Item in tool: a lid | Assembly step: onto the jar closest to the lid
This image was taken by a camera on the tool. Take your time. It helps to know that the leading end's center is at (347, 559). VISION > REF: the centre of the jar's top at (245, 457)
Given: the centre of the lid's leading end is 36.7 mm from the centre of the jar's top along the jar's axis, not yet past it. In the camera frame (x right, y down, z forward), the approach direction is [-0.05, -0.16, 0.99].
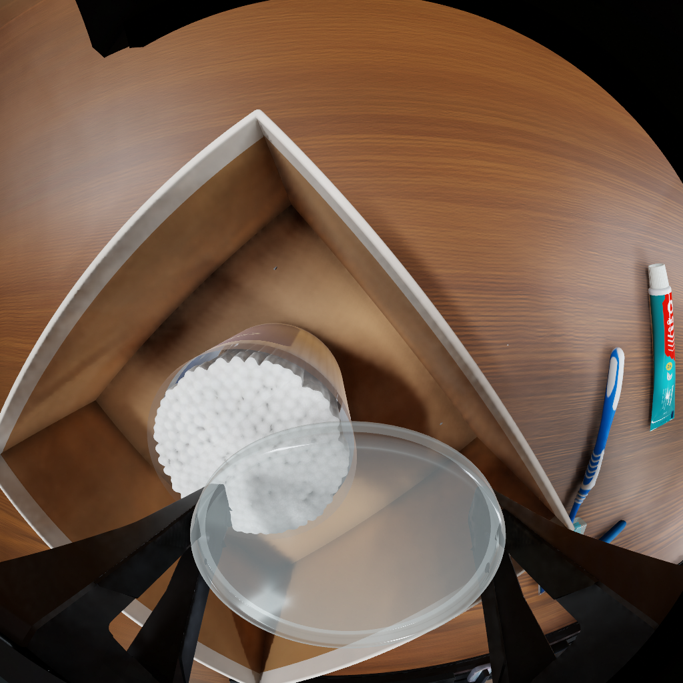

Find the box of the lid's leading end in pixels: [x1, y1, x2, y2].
[197, 421, 499, 634]
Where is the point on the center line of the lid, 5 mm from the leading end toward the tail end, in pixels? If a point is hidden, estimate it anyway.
(347, 572)
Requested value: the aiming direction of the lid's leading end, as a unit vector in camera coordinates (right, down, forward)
[0.02, -0.17, 0.98]
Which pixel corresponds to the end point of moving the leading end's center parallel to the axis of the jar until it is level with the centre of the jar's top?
(340, 485)
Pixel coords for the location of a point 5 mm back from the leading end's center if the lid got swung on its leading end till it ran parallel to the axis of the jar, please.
(348, 572)
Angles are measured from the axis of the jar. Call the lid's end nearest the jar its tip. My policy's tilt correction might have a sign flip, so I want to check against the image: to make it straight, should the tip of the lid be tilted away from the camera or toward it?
The tip should be tilted away from the camera.
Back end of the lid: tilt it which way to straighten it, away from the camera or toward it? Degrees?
Toward the camera, 2°
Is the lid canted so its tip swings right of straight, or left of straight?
Right
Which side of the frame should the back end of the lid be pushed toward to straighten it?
Right
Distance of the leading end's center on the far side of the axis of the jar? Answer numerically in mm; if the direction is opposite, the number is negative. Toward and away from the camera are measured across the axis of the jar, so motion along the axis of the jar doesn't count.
4.8
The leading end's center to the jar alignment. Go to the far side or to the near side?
near side
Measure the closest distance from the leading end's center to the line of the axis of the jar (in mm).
34.1 mm
